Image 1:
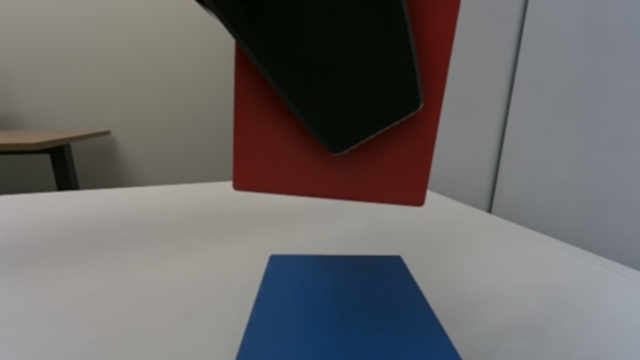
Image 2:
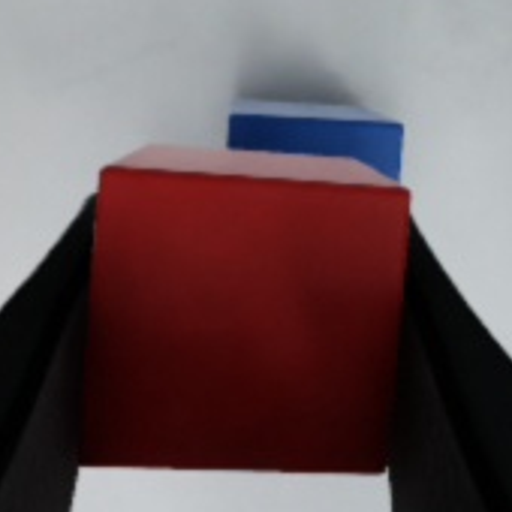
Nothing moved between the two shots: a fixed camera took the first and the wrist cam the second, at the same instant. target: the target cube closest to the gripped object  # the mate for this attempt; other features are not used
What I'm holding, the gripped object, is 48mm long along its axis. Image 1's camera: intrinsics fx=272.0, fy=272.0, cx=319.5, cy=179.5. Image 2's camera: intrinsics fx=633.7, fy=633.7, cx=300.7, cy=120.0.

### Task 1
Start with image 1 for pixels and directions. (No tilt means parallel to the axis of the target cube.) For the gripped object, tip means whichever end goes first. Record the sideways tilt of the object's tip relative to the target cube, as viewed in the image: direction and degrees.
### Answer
Left, 4°

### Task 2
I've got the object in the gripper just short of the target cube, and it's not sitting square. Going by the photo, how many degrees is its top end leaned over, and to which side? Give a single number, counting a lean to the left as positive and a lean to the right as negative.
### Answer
-4°

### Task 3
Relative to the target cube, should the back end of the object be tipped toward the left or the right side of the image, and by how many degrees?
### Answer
Toward the left side, 4 degrees

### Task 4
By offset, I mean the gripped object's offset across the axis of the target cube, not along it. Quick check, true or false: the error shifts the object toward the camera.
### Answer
False

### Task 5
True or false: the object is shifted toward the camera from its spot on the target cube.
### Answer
False

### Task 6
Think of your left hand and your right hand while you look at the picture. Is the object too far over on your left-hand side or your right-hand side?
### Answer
It's too far over on the left-hand side.

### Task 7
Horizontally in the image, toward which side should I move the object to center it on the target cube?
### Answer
The right.

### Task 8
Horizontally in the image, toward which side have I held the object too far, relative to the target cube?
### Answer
The left.
